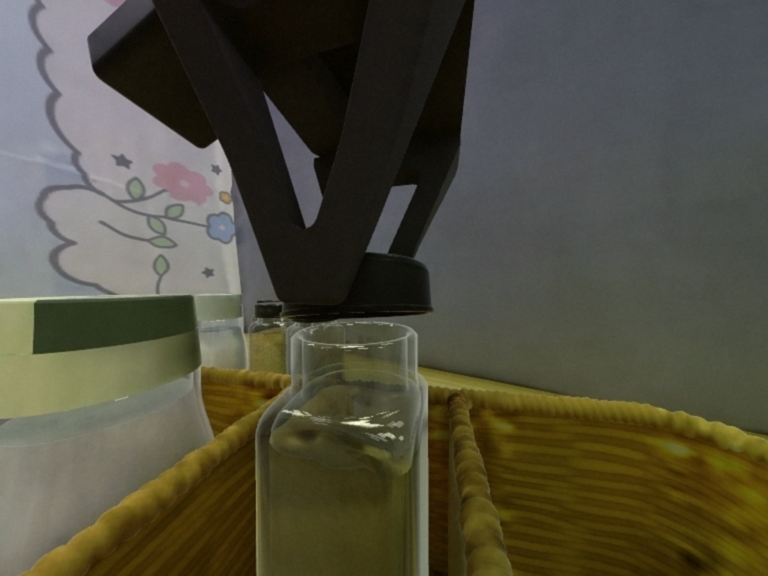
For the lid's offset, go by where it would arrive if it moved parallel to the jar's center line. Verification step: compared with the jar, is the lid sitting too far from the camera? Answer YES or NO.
NO
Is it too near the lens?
Yes
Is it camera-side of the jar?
Yes.
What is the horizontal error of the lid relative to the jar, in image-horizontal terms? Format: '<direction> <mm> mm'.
right 1.1 mm
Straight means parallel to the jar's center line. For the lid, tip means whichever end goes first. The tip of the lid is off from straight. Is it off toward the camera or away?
toward
